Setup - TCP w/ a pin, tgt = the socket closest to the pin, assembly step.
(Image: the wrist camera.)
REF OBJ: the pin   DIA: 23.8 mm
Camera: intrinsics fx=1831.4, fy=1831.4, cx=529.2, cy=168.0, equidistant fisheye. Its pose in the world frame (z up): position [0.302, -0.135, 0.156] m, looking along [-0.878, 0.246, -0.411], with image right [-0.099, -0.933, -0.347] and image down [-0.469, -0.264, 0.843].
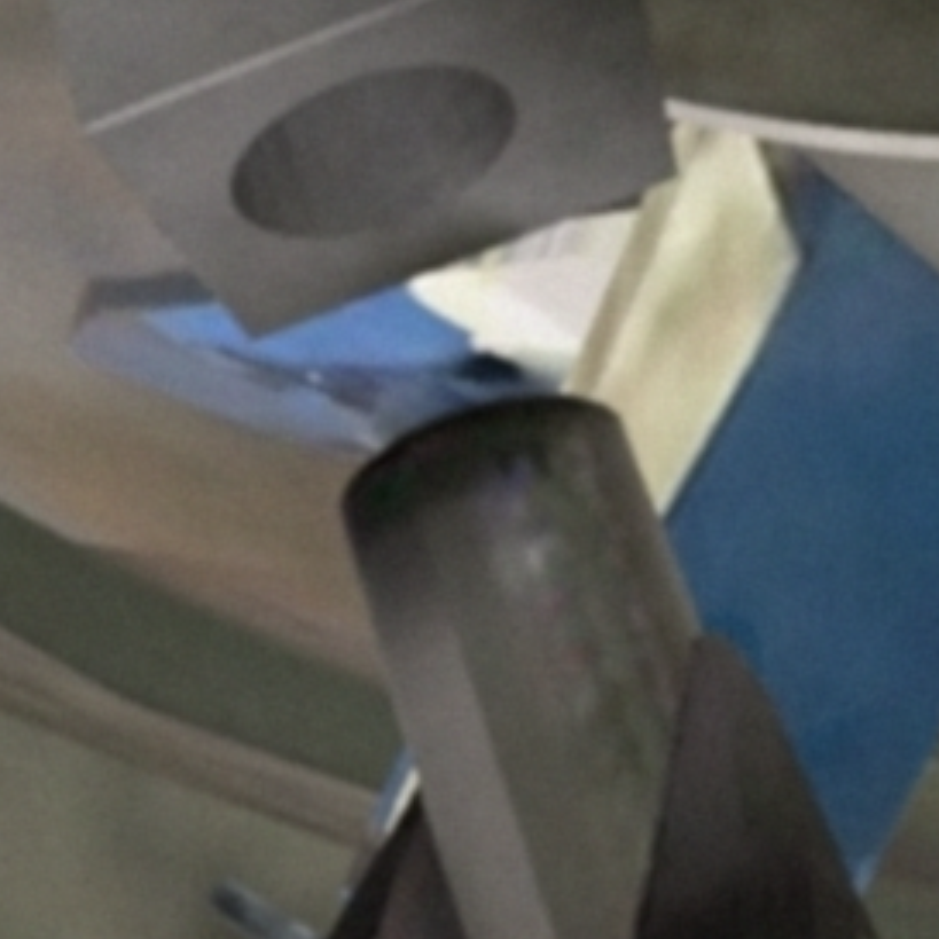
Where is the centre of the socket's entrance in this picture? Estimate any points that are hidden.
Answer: [375, 156]
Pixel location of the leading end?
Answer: [479, 463]
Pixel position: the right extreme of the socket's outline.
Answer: [516, 107]
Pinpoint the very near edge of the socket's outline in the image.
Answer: [348, 79]
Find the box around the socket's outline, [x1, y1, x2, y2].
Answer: [229, 64, 517, 238]
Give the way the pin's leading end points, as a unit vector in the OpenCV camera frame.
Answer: [-0.30, -0.79, 0.54]
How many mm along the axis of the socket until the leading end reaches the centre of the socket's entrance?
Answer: 30.1 mm
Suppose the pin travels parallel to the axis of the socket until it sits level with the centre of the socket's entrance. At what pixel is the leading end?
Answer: [371, 156]
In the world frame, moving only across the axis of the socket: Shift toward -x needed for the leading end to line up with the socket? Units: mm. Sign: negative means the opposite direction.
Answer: 0.3
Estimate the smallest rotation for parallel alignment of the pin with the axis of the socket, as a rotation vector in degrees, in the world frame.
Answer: [1, -3, -3]
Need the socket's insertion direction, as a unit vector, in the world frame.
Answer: [0.00, 0.64, -0.77]
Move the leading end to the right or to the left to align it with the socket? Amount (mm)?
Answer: 0.3 mm right
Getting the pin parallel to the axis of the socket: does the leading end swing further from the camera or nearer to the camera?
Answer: Nearer
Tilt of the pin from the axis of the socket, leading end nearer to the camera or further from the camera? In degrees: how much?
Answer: 4° further
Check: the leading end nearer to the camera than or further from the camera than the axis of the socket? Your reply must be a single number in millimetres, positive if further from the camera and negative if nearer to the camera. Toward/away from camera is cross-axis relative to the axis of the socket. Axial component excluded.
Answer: -0.3
